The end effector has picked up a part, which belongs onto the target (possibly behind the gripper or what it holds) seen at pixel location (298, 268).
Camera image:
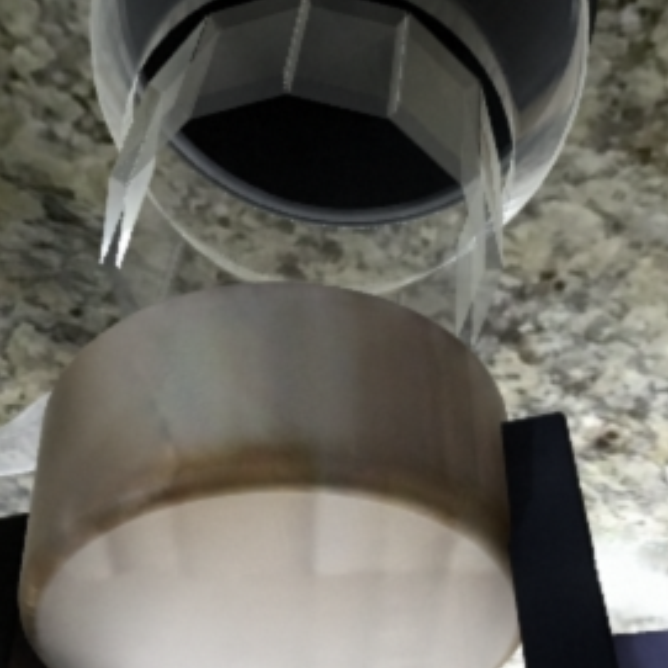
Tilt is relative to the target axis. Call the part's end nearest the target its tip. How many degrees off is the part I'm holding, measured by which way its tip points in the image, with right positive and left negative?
-8°
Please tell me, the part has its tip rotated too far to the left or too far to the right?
Too far to the left.
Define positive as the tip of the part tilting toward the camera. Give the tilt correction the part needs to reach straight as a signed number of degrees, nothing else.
-7
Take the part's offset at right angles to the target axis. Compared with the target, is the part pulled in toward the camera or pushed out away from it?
Pushed out
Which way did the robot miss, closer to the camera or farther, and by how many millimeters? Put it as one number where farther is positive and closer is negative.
+13.8 mm
